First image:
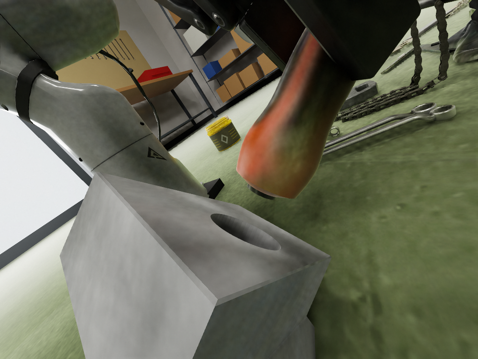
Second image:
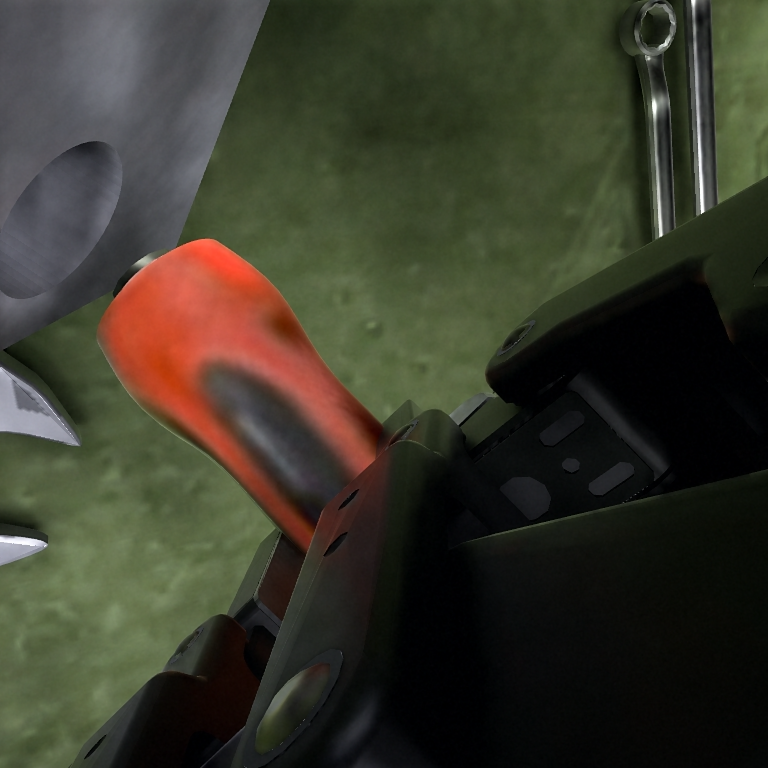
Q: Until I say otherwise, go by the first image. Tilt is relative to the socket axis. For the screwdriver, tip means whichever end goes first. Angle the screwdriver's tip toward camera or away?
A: toward

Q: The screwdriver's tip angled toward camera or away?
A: away

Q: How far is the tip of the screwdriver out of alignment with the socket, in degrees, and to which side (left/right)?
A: 3 degrees, left

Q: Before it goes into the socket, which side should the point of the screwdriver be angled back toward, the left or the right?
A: It should be angled back toward the right.

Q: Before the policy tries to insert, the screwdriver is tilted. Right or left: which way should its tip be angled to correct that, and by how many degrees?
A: Right, 3 degrees
